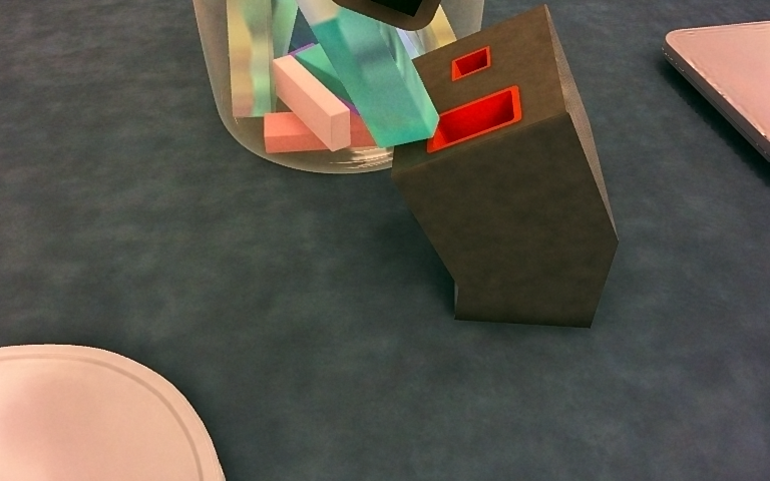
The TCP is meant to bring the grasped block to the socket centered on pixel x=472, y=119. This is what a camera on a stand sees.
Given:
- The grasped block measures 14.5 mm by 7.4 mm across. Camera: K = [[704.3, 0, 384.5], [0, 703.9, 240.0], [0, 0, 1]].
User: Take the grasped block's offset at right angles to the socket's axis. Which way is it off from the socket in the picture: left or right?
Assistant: Left

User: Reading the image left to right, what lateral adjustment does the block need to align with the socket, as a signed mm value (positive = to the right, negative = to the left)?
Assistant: +14.5 mm

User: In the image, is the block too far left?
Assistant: Yes

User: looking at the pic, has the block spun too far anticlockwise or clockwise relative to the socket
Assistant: clockwise

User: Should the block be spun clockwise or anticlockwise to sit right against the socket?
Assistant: anticlockwise
